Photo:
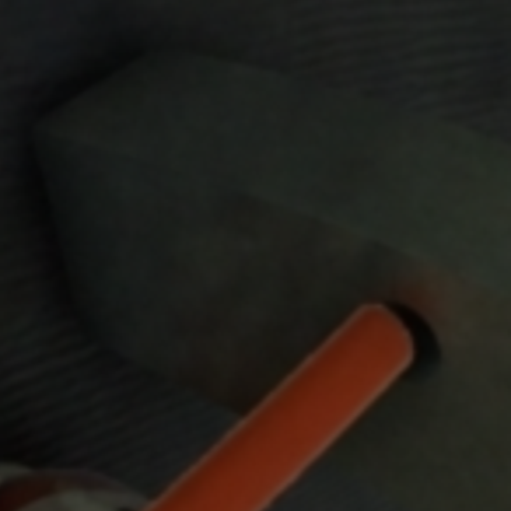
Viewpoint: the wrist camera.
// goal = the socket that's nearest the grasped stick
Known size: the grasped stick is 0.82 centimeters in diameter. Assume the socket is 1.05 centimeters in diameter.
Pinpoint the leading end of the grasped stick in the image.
(386, 334)
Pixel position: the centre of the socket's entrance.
(403, 342)
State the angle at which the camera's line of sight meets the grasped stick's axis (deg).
55°
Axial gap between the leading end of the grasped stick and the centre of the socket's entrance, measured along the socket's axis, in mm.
1.9 mm
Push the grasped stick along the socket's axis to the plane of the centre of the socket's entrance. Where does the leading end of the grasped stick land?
(394, 326)
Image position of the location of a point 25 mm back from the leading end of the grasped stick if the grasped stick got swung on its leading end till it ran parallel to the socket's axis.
(260, 452)
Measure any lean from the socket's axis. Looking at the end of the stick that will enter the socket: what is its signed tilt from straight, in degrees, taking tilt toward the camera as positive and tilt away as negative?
9°
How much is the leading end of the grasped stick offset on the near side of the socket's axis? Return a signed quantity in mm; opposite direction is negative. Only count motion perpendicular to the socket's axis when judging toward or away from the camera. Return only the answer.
0.6
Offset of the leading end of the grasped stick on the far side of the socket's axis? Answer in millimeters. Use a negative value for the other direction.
-0.6
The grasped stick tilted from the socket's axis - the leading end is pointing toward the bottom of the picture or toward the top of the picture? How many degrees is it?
up, 1°
